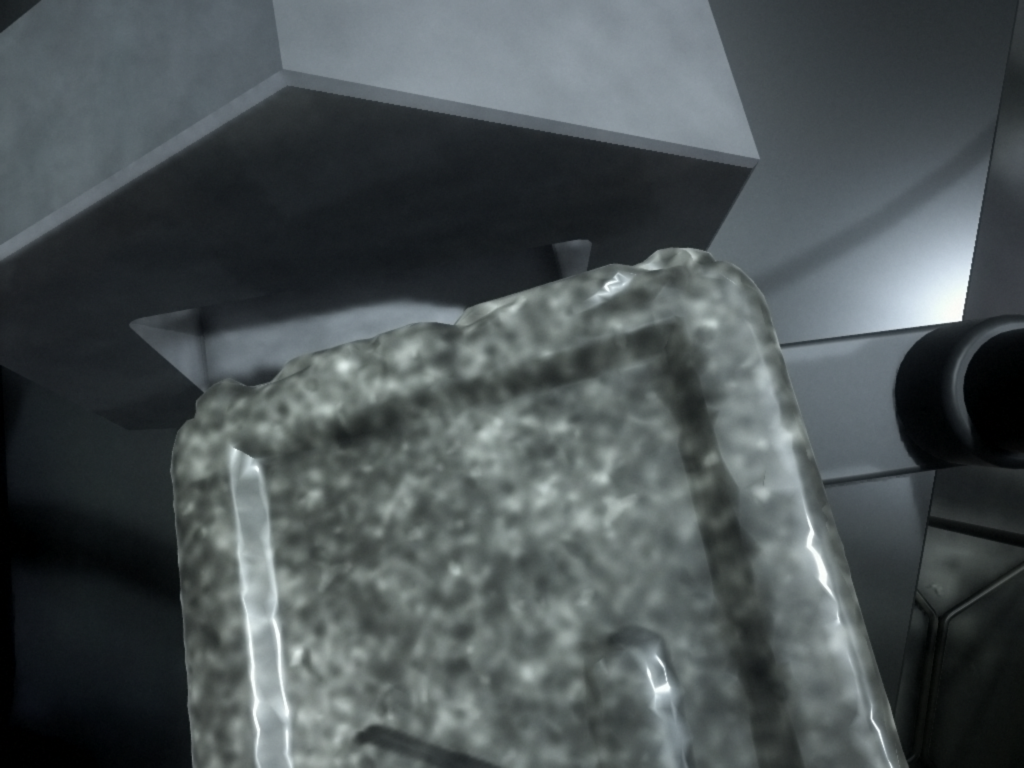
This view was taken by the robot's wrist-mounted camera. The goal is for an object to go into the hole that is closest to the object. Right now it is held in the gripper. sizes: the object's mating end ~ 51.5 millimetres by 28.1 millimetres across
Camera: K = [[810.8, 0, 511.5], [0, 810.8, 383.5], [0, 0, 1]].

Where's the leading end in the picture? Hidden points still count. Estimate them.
(474, 349)
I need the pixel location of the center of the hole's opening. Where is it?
(380, 324)
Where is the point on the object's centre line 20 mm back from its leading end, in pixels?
(517, 556)
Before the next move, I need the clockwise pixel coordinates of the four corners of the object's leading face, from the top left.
(185, 376), (689, 217), (705, 328), (335, 434)
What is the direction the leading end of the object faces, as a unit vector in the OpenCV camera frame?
[-0.20, -0.93, 0.30]
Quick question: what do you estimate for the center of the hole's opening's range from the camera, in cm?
10.2 cm
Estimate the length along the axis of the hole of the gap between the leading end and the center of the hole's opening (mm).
12.4
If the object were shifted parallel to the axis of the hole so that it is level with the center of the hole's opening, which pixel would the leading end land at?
(450, 234)
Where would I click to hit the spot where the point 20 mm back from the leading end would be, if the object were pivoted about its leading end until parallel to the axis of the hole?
(516, 557)
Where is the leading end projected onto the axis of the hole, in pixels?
(396, 420)
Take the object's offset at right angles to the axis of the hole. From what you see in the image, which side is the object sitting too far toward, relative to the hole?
The right
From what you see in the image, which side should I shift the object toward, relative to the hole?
The left
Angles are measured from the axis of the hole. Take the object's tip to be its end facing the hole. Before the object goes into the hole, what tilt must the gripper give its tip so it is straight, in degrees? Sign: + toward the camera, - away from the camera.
+2°
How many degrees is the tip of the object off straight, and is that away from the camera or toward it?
2°, away from the camera
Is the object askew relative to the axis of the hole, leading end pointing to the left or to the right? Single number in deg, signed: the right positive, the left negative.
0
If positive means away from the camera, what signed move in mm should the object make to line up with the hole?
+21.1 mm
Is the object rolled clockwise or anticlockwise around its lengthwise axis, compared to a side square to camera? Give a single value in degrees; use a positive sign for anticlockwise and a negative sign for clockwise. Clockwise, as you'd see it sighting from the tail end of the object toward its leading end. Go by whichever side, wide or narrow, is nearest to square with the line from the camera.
14
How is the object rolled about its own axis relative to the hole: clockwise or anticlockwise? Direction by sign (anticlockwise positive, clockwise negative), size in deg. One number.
17
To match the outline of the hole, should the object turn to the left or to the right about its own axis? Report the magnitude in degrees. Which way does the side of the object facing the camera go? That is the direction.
17° right
